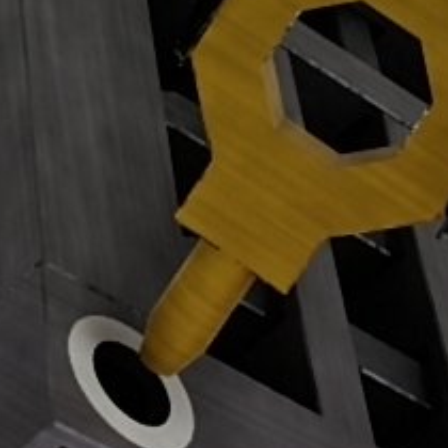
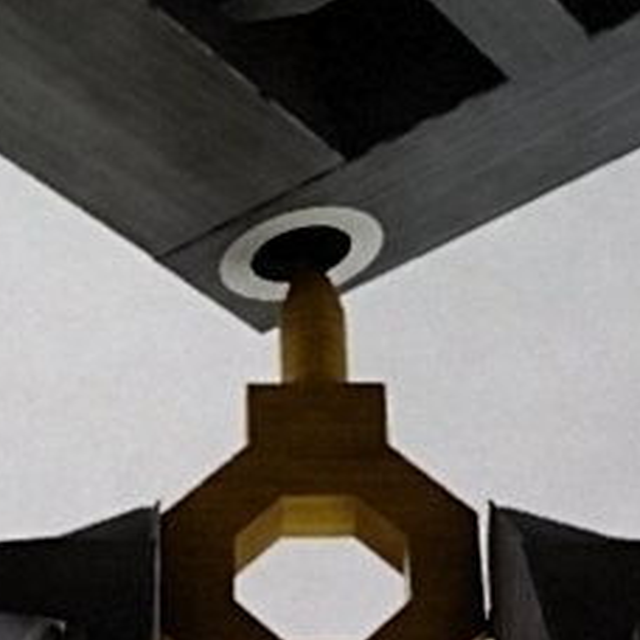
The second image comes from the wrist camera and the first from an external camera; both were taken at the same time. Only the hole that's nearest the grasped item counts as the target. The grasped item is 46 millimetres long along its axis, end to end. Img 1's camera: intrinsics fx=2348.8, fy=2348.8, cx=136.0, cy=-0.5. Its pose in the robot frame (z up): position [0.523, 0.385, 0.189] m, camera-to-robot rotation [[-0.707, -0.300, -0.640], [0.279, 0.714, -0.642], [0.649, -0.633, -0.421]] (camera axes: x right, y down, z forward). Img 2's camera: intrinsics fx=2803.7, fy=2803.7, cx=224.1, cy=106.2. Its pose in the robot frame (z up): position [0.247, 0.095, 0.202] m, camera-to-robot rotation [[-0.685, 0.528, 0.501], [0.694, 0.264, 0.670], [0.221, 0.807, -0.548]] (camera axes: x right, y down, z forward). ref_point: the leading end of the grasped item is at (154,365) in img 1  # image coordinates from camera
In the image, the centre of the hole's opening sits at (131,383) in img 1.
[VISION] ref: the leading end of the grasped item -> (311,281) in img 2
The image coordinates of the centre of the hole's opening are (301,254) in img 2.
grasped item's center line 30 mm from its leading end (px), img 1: (335,101)
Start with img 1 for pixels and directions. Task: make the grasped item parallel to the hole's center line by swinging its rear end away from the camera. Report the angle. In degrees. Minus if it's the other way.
-8
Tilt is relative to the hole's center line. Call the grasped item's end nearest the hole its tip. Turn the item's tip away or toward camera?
away
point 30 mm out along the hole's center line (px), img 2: (385,552)
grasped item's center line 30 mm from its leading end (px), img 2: (320,562)
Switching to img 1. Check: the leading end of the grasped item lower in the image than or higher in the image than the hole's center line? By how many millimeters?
lower, 0.2 mm
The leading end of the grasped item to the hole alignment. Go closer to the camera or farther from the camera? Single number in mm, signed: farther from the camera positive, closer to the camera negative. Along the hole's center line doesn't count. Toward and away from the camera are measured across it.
-0.1
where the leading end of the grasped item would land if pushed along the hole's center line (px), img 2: (303,253)
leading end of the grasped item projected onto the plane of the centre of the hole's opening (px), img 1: (133,384)
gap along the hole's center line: 3.0 mm
